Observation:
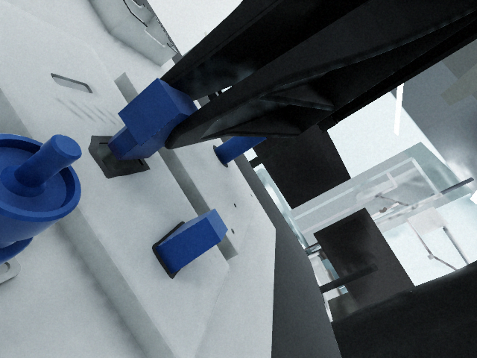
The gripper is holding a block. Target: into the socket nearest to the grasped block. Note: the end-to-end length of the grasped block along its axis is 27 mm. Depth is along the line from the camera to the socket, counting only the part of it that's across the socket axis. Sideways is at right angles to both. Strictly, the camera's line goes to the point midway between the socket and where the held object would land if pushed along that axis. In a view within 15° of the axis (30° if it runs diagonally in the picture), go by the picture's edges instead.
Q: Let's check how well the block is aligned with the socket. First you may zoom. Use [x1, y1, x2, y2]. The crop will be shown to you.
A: [50, 70, 200, 220]
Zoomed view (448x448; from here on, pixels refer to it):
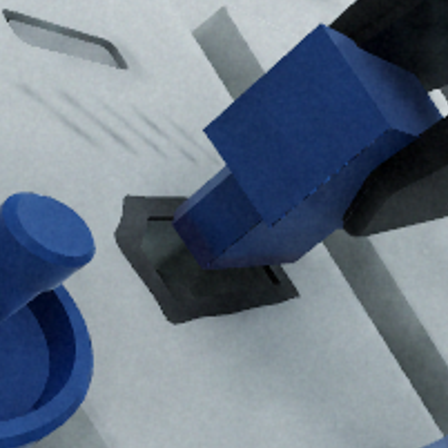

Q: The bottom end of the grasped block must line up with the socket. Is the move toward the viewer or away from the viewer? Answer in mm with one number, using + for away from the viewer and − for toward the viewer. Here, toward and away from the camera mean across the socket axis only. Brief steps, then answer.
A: Leading end at (234, 238), socket at (210, 254)
Gap along the axis ≈ 1.7 mm
Pushed straight in, it lands at (223, 246)
Its miss has a component of 15.0 px away from the viewer
Scale that way ≈ 4.82 px/mm
Offset = 15.0 / 4.82 = 3.1 mm
=> -3.1

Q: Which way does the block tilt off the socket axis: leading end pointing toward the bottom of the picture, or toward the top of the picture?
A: Down

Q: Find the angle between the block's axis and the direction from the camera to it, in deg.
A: 60°
